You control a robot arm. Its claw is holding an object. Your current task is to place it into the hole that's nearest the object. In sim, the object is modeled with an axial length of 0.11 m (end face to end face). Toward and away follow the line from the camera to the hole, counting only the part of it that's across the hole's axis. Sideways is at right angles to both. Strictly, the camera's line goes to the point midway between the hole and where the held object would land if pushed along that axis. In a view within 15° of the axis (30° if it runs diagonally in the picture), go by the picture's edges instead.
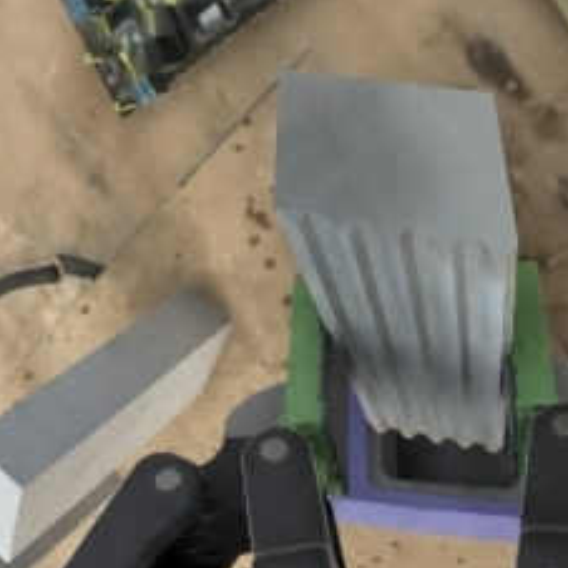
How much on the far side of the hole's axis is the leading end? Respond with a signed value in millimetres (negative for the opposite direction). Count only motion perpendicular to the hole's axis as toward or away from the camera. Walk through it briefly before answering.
Leading end at [430, 392], hole at [442, 435]
Gap along the axis ≈ 7.3 mm
Pushed straight in, it lands at [437, 404]
Its miss has a component of 29.3 px farther from the camera
Scale that way ≈ 3.14 px/mm
Offset = 29.3 / 3.14 = 9.3 mm
Answer: 9.3
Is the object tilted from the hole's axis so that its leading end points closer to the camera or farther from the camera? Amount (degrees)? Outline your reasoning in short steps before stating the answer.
Leading end at [430, 392]
50 mm back along its center line: [416, 317]
If it were straight, that would be at [371, 285]
The difference has a component of 44.6 px closer to the camera
At about 3.57 px/mm, that's 44.6 / 3.57 = 12.5 mm
Its rear end leans asin(12.5 / 50) = 14° that way, so its leading end points farther from the camera
Answer: farther, 14°
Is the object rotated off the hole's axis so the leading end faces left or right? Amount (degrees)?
left, 6°
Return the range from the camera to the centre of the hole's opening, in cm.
21.9 cm
